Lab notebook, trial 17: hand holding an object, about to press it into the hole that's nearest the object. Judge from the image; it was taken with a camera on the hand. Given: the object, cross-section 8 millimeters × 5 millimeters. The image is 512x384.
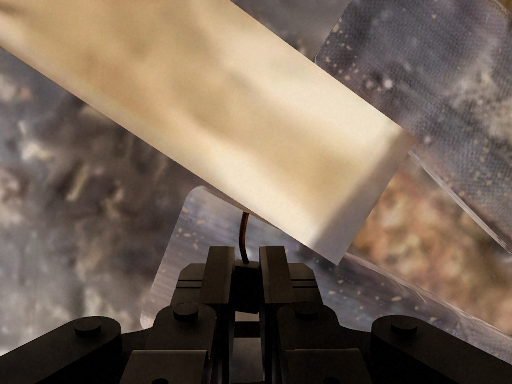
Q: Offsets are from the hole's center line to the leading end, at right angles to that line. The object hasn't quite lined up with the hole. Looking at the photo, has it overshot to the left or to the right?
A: It has overshot to the right.

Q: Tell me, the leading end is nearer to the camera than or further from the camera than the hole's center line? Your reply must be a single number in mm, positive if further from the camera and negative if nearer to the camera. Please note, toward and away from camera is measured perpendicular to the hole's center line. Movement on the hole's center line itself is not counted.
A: 0.0

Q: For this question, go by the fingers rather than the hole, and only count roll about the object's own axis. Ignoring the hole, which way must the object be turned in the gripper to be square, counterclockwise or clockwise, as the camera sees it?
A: It must be turned counterclockwise in the gripper.

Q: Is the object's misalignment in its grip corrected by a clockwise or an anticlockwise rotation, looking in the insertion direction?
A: Anticlockwise

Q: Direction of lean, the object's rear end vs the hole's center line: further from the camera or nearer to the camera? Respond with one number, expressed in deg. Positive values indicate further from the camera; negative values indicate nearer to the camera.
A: 5

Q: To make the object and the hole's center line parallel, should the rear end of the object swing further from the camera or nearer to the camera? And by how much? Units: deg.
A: nearer, 5°

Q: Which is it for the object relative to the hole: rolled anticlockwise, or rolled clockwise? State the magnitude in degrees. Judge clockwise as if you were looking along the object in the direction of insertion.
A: clockwise, 17°
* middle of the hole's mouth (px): x=242, y=329
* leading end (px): x=246, y=308
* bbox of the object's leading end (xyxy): [230, 303, 262, 315]
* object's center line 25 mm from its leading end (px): x=246, y=225
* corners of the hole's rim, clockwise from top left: x=224, y=321, x=262, y=321, x=262, y=337, x=222, y=337
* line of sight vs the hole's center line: 55°
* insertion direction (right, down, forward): [0.01, 0.93, 0.36]
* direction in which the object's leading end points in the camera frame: [0.00, 0.96, 0.28]
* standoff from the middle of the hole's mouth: 6.8 mm
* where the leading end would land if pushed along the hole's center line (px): x=246, y=329
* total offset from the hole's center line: 1.1 mm
